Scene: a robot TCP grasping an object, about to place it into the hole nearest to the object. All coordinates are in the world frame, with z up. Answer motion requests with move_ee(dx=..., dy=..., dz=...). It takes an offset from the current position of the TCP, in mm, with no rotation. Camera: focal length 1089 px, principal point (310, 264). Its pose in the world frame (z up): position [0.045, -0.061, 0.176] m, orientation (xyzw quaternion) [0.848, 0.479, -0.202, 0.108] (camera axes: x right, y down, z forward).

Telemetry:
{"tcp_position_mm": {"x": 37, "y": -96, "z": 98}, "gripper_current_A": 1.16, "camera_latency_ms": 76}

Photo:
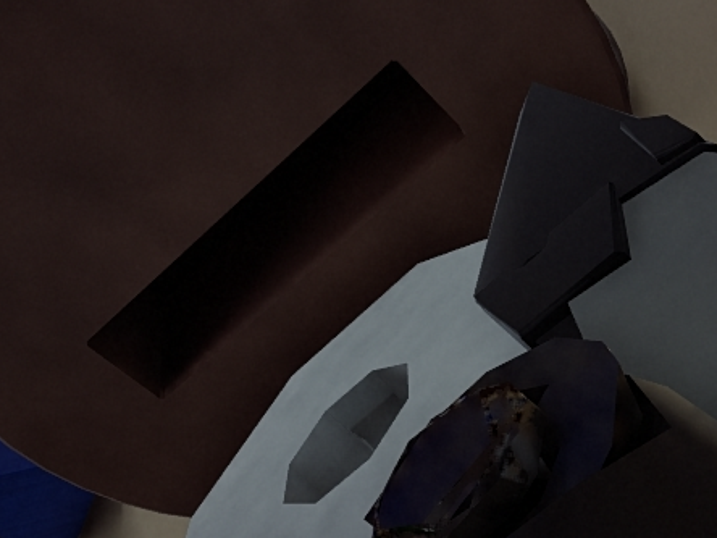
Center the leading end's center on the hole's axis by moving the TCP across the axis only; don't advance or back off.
move_ee(dx=-8, dy=-3, dz=9)
